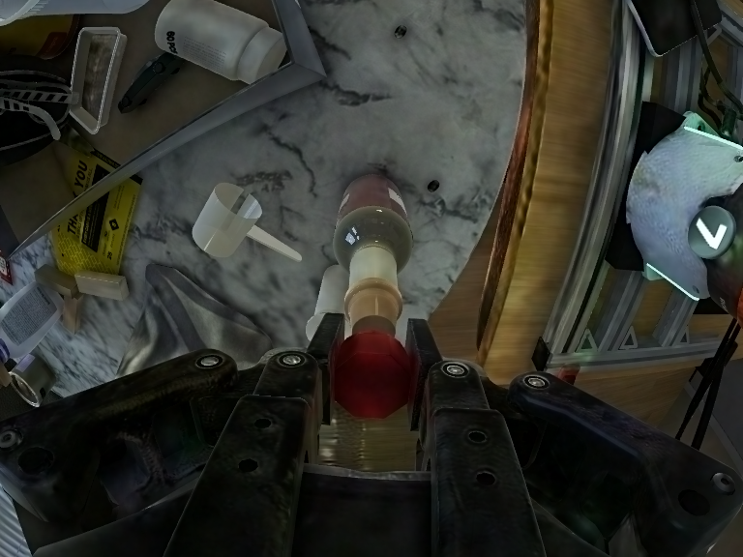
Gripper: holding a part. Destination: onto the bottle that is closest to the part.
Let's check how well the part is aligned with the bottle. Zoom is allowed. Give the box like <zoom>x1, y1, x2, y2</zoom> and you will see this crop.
<zoom>280, 270, 480, 470</zoom>
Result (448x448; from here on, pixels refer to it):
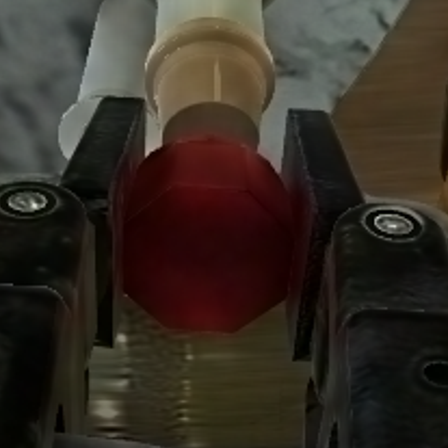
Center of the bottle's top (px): (210, 141)
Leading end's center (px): (206, 208)
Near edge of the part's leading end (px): (205, 133)
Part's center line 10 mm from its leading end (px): (204, 245)
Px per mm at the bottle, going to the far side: 4.3
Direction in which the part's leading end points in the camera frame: [0.02, -0.27, 0.96]
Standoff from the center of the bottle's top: 26.5 mm
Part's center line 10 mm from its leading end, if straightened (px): (206, 258)
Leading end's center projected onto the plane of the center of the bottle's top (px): (205, 102)

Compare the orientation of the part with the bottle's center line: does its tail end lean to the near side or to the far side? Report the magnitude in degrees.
14° to the near side

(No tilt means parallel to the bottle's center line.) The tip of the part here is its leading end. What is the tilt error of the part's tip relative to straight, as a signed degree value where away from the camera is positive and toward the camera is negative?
+14°

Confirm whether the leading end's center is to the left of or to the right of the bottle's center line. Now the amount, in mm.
0.7 mm left

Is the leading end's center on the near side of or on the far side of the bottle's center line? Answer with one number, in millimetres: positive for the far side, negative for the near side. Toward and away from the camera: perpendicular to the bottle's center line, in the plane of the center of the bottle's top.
-8.7

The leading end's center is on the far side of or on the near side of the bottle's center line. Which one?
Near side
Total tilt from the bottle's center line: 14°
